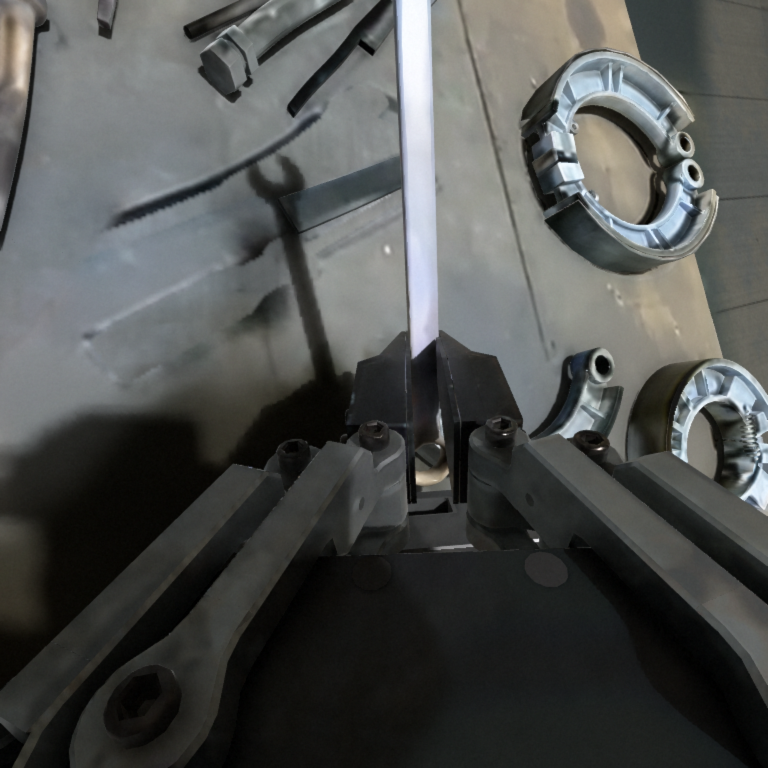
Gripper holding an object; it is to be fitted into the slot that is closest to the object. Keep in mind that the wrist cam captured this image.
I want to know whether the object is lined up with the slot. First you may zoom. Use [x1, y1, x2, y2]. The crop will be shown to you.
[320, 280, 630, 590]
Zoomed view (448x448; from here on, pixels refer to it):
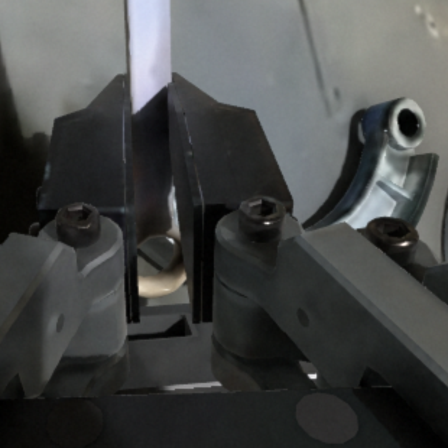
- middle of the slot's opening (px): (142, 327)
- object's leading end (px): (153, 291)
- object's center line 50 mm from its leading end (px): (147, 60)
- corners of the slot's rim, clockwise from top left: (95, 320), (184, 313), (193, 336), (98, 343)
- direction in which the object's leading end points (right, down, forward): [0.05, 0.96, 0.28]
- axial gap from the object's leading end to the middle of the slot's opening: 8.7 mm
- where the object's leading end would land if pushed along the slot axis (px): (154, 327)
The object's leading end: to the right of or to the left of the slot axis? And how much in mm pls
right, 2.5 mm
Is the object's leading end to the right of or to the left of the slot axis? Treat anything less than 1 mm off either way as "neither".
right
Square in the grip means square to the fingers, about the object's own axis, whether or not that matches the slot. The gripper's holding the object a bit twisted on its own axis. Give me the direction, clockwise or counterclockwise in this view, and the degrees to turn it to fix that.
Clockwise, 17°
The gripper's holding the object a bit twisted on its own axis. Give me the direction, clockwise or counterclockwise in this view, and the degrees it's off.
Counterclockwise, 17°
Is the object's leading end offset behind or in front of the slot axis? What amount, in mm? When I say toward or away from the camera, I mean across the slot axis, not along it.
0.0 mm
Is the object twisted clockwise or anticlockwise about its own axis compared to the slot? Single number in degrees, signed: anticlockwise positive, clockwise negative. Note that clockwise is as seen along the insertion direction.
11
